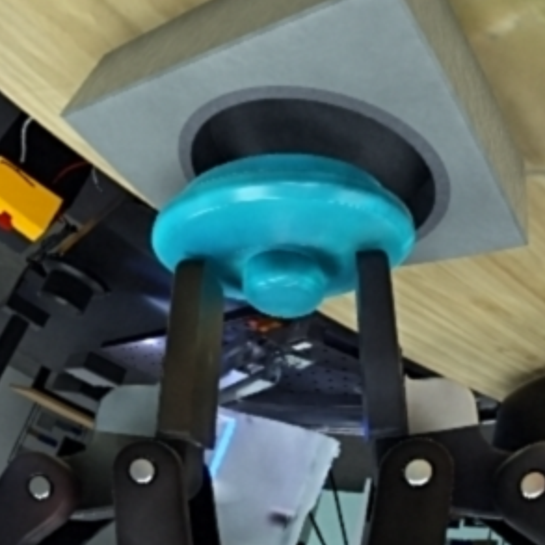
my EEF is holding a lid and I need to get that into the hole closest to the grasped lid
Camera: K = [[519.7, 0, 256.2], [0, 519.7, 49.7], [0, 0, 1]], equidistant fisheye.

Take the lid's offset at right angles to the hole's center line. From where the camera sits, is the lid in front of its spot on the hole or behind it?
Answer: behind
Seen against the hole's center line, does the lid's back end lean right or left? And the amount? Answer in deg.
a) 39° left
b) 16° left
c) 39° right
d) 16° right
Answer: d
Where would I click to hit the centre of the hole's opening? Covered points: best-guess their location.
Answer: (308, 188)
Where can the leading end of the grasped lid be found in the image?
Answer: (282, 213)
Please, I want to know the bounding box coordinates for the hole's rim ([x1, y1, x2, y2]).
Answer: [190, 98, 434, 252]
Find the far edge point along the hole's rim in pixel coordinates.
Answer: (289, 245)
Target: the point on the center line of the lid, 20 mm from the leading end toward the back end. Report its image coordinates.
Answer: (283, 295)
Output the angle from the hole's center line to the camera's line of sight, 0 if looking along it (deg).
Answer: 55°
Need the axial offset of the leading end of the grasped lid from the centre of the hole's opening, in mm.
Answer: 7 mm
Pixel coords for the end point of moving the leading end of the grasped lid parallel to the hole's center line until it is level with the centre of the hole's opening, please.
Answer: (289, 190)
